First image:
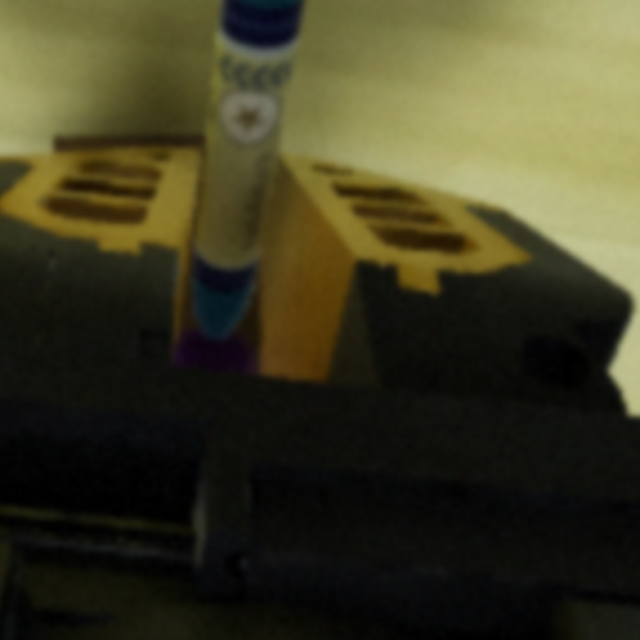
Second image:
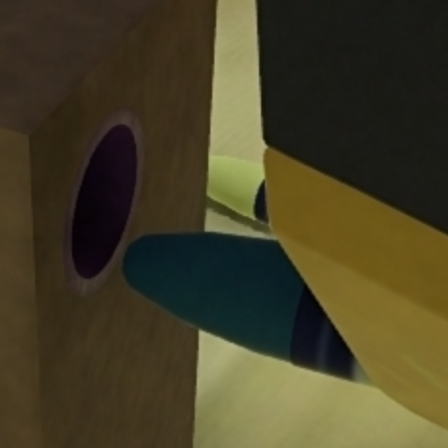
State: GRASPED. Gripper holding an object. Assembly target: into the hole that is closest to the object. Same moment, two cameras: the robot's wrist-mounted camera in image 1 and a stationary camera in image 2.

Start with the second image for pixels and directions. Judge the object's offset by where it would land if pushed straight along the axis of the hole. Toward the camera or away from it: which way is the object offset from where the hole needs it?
Away
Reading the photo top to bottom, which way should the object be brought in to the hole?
Toward the top
